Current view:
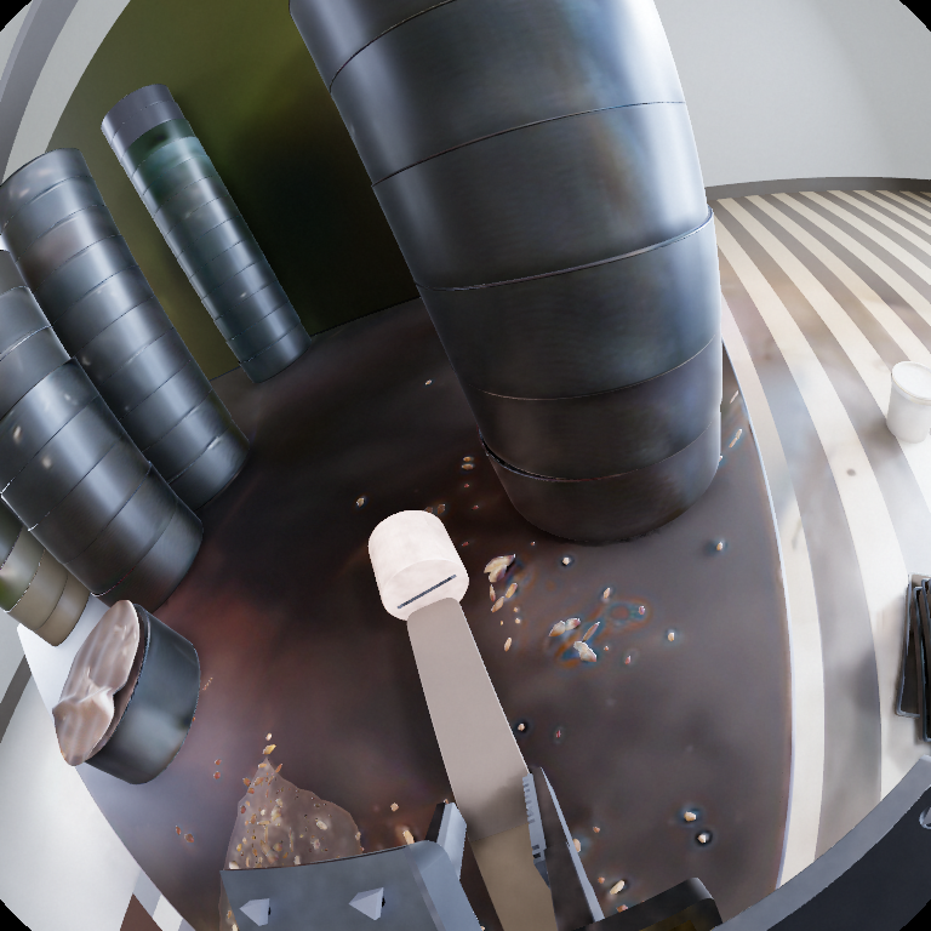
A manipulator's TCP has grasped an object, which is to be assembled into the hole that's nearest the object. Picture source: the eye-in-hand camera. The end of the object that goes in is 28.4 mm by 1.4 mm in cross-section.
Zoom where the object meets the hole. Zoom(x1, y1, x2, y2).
zoom(310, 500, 640, 830)
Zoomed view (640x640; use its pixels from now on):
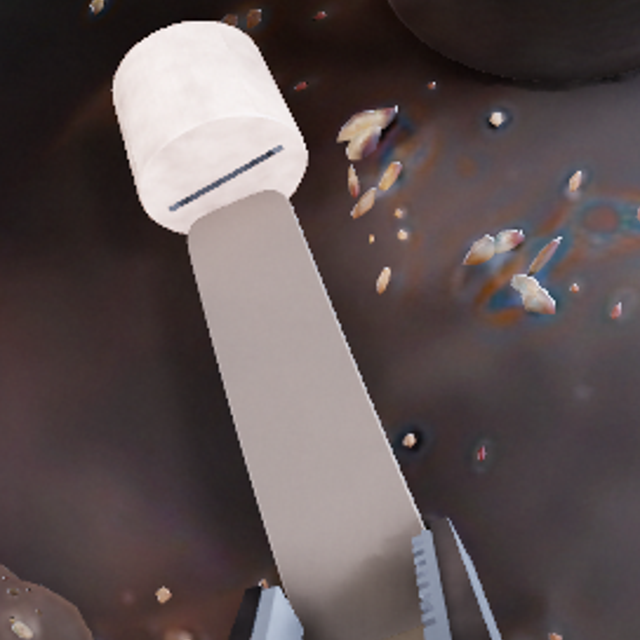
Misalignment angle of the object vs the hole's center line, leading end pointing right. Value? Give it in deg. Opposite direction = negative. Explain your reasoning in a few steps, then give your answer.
Leading end at (232,203)
50 mm back along its center line: (285,368)
If it were straight, that would be at (297,363)
The difference has a component of 12.0 px left
At about 4.56 px/mm, that's 12.0 / 4.56 = 2.6 mm
Its back end leans asin(2.6 / 50) = 3° that way, so its leading end points right
Final answer: 3
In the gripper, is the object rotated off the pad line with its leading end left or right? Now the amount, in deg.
0 degrees
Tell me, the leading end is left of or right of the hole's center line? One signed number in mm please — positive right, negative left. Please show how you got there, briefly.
Leading end at (232,203), hole at (225,179)
Gap along the axis ≈ 8.9 mm
Pushed straight in, it lands at (222,179)
Its miss has a component of 2.3 px left
Scale that way ≈ 3.79 px/mm
Offset = 2.3 / 3.79 = 0.6 mm
Final answer: -0.6
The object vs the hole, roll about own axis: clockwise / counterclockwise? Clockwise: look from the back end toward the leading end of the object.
Clockwise
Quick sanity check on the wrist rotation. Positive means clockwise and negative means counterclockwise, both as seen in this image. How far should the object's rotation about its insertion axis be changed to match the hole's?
-6°
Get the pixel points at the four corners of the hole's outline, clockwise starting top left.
(176,203), (271,149), (274,154), (180,207)
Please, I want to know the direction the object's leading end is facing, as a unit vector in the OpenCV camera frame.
[-0.29, -0.52, 0.81]
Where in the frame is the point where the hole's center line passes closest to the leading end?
(234,203)
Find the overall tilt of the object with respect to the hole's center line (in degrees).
3
